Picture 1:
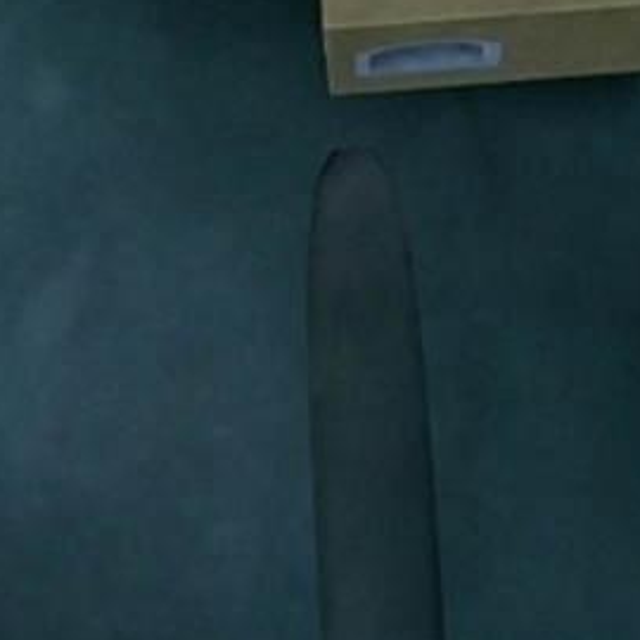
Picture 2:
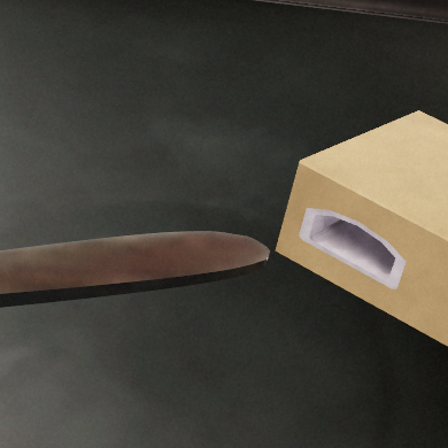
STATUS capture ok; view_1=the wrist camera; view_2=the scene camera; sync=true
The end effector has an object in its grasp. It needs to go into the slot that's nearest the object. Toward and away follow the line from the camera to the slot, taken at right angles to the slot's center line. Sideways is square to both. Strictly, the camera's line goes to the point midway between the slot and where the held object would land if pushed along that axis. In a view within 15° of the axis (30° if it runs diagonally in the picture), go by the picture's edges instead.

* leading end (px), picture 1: (352, 153)
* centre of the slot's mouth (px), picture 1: (428, 56)
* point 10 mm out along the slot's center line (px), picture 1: (439, 134)
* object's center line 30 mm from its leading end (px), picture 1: (369, 442)
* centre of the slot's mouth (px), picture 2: (352, 243)
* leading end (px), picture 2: (255, 246)
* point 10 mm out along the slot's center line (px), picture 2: (317, 265)
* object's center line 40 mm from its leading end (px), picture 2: (63, 265)
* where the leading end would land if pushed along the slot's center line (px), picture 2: (295, 225)
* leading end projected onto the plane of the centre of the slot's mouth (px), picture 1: (347, 71)
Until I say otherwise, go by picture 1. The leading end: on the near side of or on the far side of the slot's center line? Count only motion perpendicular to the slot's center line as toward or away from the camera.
far side
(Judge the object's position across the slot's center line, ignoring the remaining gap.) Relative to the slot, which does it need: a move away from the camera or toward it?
toward
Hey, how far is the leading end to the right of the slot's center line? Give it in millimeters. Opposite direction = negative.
-10.3
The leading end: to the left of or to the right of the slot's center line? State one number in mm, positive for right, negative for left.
-10.3
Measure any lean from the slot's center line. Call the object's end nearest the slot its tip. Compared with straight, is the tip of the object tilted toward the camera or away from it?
The tip is tilted 18° away from the camera.
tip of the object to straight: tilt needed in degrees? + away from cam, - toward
-18°
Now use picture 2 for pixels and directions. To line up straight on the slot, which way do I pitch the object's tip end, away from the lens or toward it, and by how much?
Toward the lens, 14°
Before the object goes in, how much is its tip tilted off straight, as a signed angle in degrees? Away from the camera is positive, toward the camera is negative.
+14°
